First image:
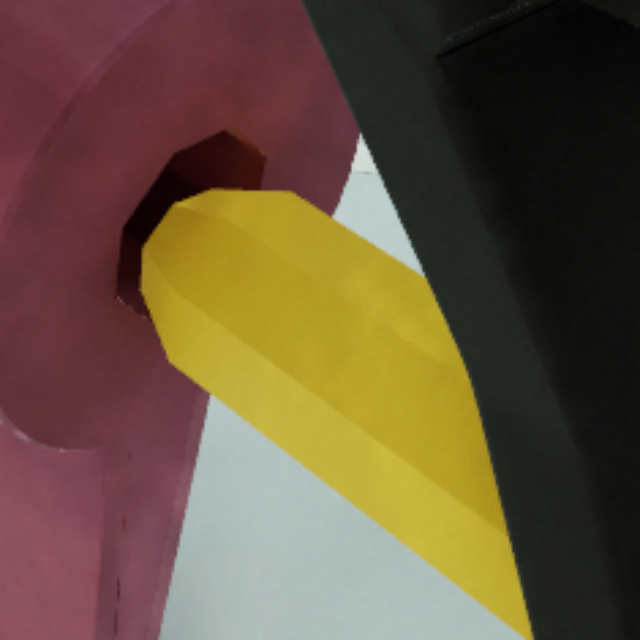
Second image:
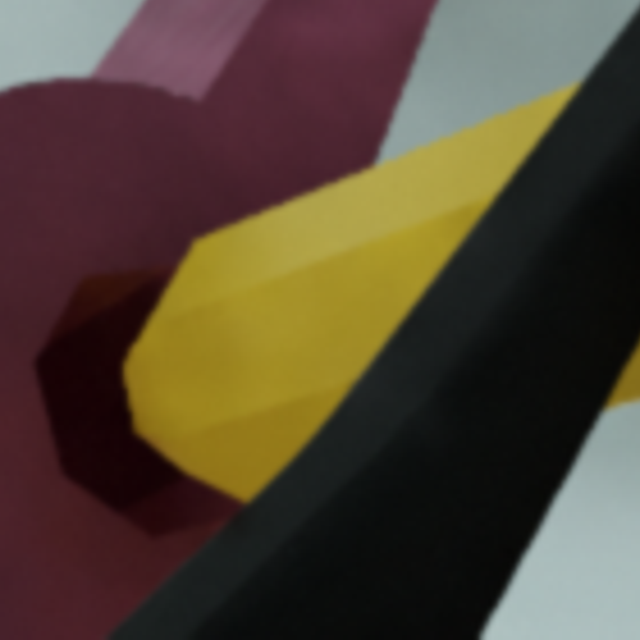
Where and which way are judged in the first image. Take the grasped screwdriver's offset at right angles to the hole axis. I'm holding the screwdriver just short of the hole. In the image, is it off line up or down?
down
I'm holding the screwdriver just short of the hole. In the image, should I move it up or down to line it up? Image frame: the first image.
up
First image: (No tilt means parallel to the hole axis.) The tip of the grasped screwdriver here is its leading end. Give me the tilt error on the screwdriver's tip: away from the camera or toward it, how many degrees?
Away from the camera, 7°
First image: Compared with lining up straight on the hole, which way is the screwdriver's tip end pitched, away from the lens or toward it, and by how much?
Away from the lens, 7°
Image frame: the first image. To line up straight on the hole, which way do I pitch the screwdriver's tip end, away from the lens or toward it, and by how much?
Toward the lens, 7°
